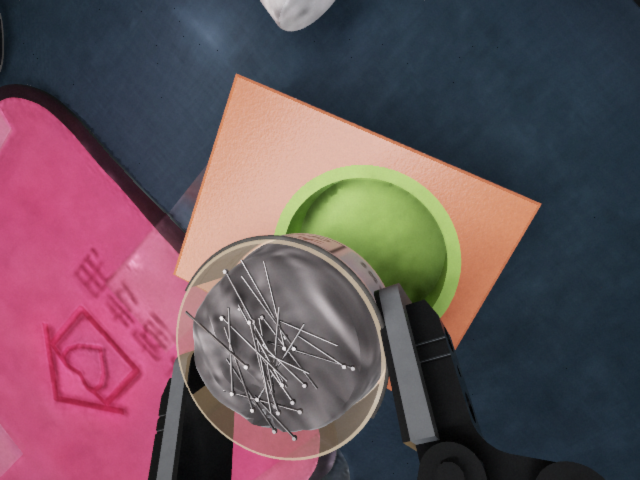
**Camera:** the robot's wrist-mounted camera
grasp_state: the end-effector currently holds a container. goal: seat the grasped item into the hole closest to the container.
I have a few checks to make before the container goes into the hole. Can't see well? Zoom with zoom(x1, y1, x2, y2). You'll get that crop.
zoom(220, 60, 590, 430)
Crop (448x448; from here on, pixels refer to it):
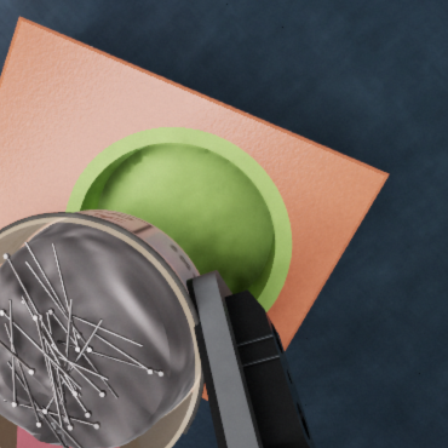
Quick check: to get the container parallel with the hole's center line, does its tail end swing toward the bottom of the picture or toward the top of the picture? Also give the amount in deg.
7° down
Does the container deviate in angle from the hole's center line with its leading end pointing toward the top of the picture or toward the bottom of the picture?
Down
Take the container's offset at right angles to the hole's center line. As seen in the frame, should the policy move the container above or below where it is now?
Above
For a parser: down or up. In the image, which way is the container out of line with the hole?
down
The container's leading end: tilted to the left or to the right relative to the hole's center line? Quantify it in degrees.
1° right
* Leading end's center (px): (100, 320)
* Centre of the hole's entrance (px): (170, 243)
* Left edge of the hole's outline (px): (76, 237)
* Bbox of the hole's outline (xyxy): [77, 143, 275, 337]
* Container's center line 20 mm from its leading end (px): (71, 345)
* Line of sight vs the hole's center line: 18°
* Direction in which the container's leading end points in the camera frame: [0.28, -0.08, 0.96]
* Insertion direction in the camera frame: [0.26, -0.20, 0.94]
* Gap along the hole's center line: 30.3 mm
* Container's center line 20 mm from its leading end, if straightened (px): (73, 356)
